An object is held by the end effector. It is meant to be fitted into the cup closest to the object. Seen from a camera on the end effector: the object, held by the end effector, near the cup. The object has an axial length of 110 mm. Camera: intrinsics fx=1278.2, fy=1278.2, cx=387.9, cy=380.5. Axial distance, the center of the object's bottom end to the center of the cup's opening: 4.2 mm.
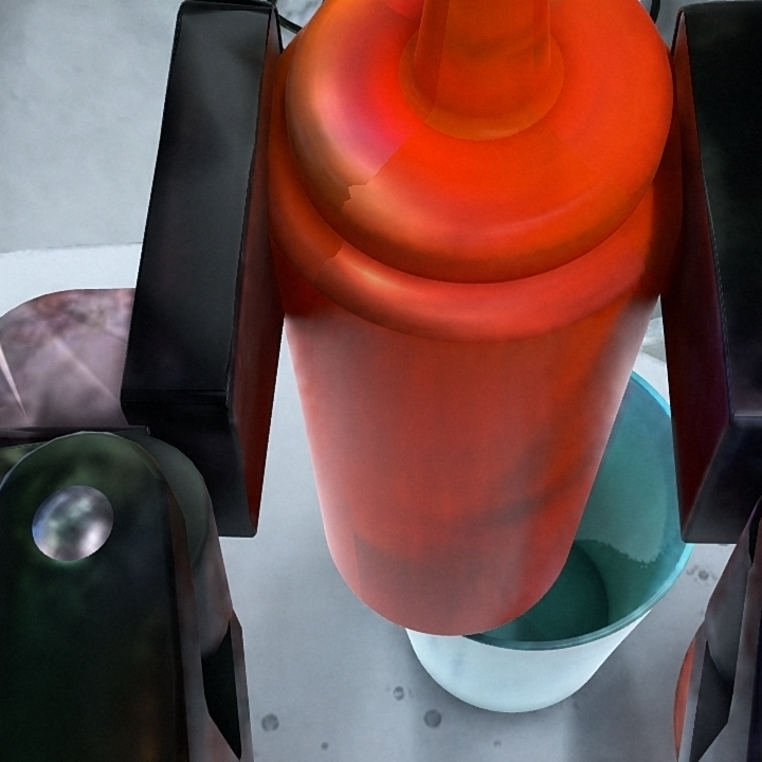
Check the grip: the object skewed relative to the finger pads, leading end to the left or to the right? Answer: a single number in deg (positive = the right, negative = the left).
-3
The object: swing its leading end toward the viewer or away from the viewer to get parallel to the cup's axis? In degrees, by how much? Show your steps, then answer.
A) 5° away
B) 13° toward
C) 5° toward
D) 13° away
If it were straight, the object would be seen about 21° from end-on
It's seen about 16° from end-on
Its upper end leans 21 - 16 = 5° toward the viewer, so its leading end points away from the viewer
Final answer: C
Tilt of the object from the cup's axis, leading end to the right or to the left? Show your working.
Leading end at (448, 513)
50 mm back along its center line: (470, 375)
If it were straight, that would be at (448, 339)
The difference has a component of 25.4 px to the right
At about 9.94 px/mm, that's 25.4 / 9.94 = 2.6 mm
Its upper end leans asin(2.6 / 50) = 3° that way, so its leading end points to the left
Final answer: Left
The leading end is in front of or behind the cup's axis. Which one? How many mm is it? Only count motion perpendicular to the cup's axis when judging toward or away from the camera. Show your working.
Leading end at (448, 513), cup at (528, 484)
Gap along the axis ≈ 4.2 mm
Pushed straight in, it lands at (448, 523)
Its miss has a component of 46.2 px toward the viewer
Scale that way ≈ 6.69 px/mm
Offset = 46.2 / 6.69 = 6.9 mm
Final answer: In front, 6.9 mm
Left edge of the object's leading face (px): (324, 500)
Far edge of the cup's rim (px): (537, 339)
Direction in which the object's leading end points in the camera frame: [0.00, 0.37, 0.93]
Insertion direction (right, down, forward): [0.04, 0.44, 0.89]
